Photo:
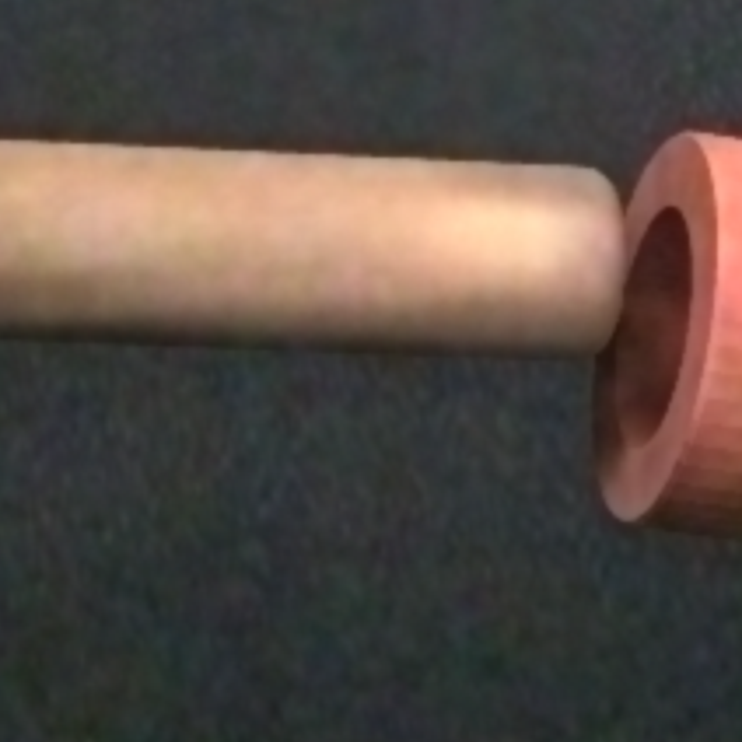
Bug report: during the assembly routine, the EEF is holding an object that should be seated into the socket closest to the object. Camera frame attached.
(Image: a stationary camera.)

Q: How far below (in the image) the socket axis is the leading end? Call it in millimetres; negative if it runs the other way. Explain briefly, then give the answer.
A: Leading end at [609, 264], socket at [652, 327]
Gap along the axis ≈ 3.6 mm
Pushed straight in, it lands at [651, 271]
Its miss has a component of 55.0 px up in the image
Scale that way ≈ 12.38 px/mm
Offset = 55.0 / 12.38 = 4.4 mm
Answer: -4.4
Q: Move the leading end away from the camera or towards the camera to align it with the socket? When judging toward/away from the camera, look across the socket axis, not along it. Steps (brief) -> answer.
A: Leading end at [609, 264], socket at [652, 327]
Gap along the axis ≈ 3.6 mm
Pushed straight in, it lands at [651, 271]
Its miss has a component of 9.9 px away from the camera
Scale that way ≈ 3.51 px/mm
Offset = 9.9 / 3.51 = 2.8 mm
Answer: towards
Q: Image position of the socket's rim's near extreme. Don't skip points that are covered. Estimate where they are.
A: [688, 333]
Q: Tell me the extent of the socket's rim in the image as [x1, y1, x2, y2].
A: [615, 206, 691, 448]
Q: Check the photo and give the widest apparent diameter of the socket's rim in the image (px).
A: 245
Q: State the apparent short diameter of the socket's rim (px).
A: 69
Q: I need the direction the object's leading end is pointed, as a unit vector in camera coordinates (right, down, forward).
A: [0.98, 0.02, 0.22]
